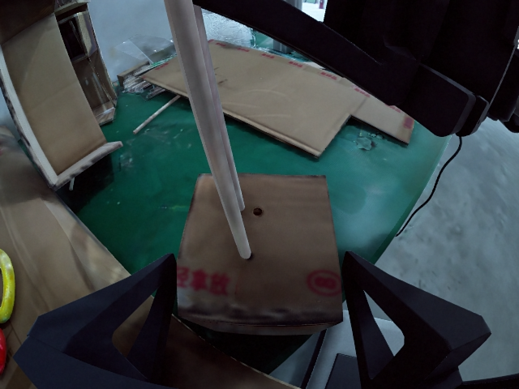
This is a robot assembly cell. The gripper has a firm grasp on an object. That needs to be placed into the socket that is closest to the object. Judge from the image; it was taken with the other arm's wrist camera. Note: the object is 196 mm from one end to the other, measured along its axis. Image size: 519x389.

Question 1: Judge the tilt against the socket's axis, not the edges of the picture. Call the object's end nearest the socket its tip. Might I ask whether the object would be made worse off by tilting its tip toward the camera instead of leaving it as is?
No
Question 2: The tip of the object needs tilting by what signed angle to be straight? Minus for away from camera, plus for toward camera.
+2°
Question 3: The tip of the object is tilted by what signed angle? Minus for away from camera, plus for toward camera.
-2°
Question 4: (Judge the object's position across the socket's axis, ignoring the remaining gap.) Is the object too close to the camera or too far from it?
Too far
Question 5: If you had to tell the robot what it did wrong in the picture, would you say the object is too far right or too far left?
I'd say it's too far left.
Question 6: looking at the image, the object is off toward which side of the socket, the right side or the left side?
the left side
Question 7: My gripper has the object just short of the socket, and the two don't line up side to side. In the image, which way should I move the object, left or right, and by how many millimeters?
Right, 8 mm
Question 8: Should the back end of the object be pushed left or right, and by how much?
Right, 4°
